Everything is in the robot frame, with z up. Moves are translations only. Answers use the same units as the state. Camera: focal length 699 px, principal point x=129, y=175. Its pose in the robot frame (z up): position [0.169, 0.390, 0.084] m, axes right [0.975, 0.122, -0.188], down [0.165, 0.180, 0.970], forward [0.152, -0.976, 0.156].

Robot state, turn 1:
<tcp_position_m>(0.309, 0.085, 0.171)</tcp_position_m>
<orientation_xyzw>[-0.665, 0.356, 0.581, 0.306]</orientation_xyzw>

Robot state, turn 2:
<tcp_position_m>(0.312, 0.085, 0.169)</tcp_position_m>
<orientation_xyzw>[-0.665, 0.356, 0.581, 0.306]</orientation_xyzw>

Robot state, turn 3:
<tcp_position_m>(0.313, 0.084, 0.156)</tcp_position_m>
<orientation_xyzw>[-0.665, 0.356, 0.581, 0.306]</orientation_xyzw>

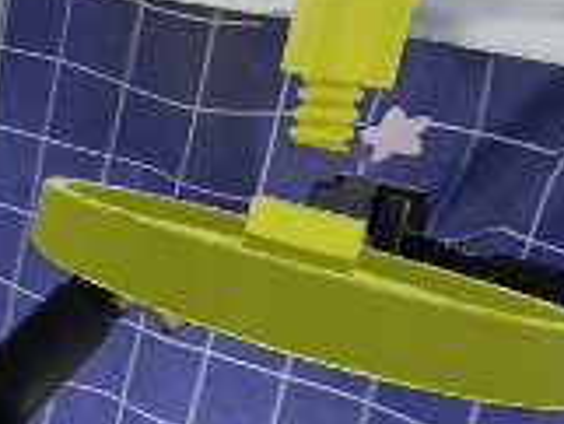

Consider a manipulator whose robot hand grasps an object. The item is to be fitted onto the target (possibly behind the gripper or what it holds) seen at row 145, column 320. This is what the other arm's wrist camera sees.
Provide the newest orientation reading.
[-0.665, 0.356, 0.581, 0.306]
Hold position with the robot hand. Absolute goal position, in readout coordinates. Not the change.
(0.313, 0.084, 0.156)
